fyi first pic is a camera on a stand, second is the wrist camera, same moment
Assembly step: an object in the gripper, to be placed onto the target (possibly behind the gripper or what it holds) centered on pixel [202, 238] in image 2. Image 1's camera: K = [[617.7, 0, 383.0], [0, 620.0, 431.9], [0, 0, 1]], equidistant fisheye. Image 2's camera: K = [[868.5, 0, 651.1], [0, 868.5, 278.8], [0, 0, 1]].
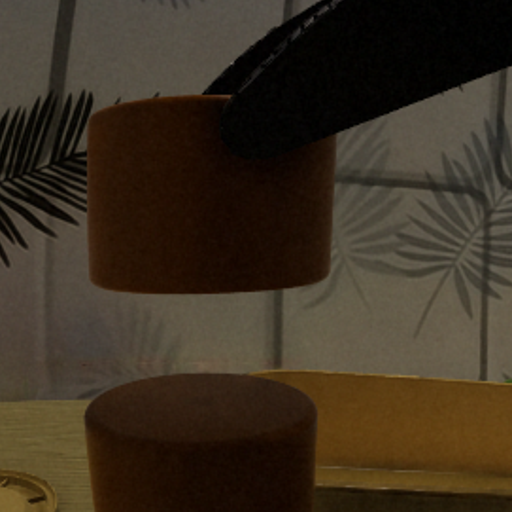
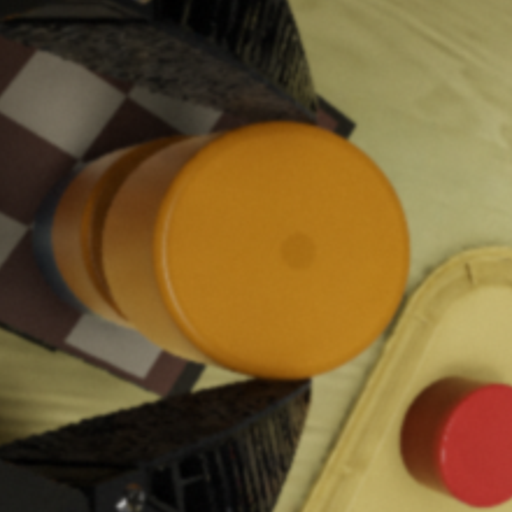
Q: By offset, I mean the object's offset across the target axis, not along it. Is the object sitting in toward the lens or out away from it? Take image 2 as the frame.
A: in

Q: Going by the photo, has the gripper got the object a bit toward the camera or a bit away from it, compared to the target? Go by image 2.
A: A bit toward the camera, 2.7 mm.

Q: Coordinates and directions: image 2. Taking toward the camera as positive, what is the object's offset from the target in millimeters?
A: 2.7 mm

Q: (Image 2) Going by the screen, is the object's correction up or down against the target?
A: The correction is up on the screen.

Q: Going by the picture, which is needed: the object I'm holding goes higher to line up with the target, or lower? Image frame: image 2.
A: higher

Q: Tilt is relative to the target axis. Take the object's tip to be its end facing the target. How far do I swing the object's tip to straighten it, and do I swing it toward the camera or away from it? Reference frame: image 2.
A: 2°, away from the camera

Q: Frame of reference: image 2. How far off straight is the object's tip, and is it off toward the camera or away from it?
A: 2°, toward the camera
